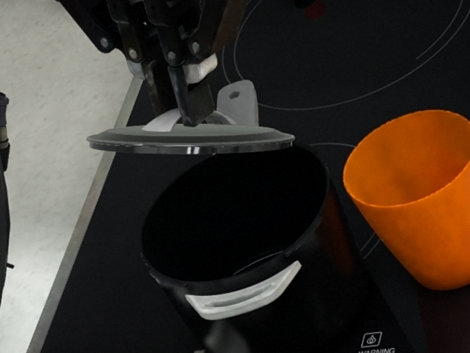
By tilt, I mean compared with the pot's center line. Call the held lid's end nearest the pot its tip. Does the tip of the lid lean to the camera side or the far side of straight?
It leans to the camera side, by 30°.

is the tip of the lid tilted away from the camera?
no

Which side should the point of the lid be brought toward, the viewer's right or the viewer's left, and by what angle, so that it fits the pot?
The viewer's right, 27°

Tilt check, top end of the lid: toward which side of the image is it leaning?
Right

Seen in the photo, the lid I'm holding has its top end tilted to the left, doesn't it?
No

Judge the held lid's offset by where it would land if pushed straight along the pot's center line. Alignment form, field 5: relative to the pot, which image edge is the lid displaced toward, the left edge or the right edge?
Left edge

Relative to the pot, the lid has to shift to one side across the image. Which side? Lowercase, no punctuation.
right

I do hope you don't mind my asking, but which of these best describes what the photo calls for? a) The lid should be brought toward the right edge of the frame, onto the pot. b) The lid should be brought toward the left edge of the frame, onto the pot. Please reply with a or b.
a

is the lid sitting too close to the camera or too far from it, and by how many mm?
too close to the camera, 4.0 mm

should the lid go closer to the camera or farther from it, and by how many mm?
farther from the camera, 4.0 mm
